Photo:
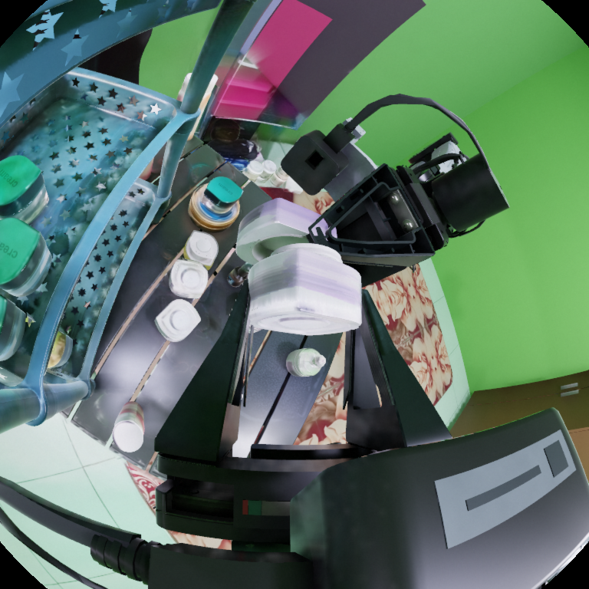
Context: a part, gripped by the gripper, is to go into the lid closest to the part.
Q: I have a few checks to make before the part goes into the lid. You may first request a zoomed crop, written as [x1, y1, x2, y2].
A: [160, 170, 380, 390]
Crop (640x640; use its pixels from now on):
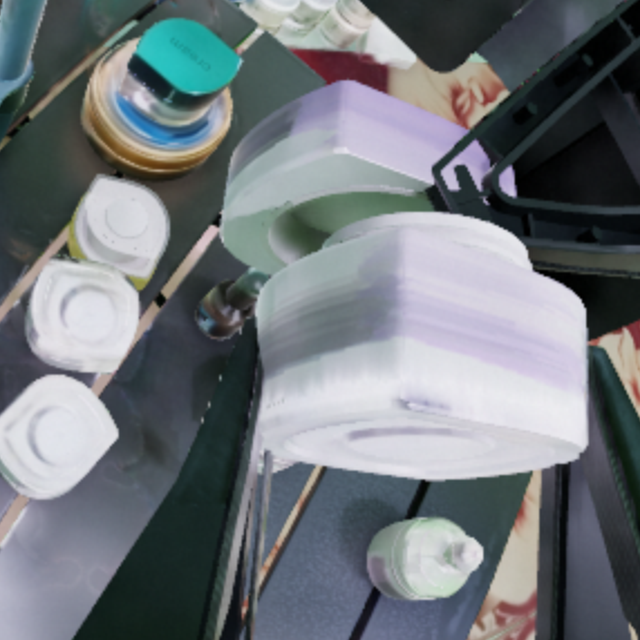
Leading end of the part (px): [424, 261]
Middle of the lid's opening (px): [370, 244]
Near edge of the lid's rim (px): [367, 192]
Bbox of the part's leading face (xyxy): [320, 212, 527, 299]
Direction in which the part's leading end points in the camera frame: [0.03, -0.95, 0.30]
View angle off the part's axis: 65°
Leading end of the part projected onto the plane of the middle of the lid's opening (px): [424, 224]
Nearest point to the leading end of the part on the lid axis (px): [369, 280]
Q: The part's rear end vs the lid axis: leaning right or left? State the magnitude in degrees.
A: Left, 1°
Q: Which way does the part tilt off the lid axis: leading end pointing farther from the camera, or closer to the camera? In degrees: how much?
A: Closer, 1°
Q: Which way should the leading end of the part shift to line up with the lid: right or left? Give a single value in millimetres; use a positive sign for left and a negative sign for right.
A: 9.6
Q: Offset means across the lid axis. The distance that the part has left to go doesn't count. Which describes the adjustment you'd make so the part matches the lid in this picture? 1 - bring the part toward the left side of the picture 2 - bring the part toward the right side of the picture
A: 1
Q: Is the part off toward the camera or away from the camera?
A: toward the camera
